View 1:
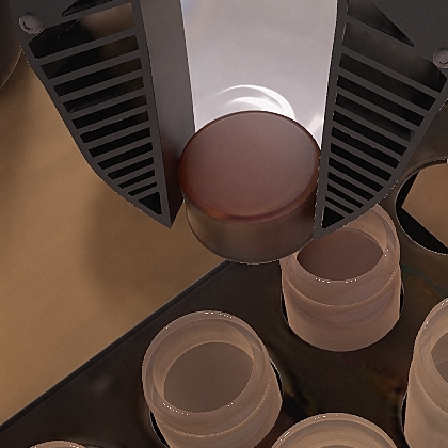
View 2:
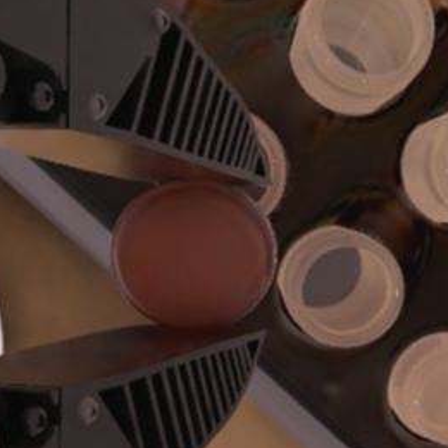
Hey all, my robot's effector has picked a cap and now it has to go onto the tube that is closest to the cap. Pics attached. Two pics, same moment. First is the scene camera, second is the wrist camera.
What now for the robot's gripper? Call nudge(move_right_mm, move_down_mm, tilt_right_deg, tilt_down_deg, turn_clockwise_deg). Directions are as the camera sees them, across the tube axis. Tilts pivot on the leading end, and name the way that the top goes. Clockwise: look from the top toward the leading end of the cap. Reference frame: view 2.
nudge(4.5, -17.8, 1, 1, 0)
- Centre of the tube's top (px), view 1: (338, 237)
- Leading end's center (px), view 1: (257, 204)
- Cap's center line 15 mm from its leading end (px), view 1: (250, 163)
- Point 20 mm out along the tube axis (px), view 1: (335, 185)
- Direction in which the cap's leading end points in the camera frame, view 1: [-0.05, 0.54, 0.84]
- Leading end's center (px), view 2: (199, 252)
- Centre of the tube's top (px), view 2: (220, 167)
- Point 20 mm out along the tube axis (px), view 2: (217, 163)
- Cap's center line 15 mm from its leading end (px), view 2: (194, 255)
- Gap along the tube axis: 6 mm
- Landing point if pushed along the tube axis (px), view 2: (200, 251)
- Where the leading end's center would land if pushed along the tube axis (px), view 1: (260, 219)
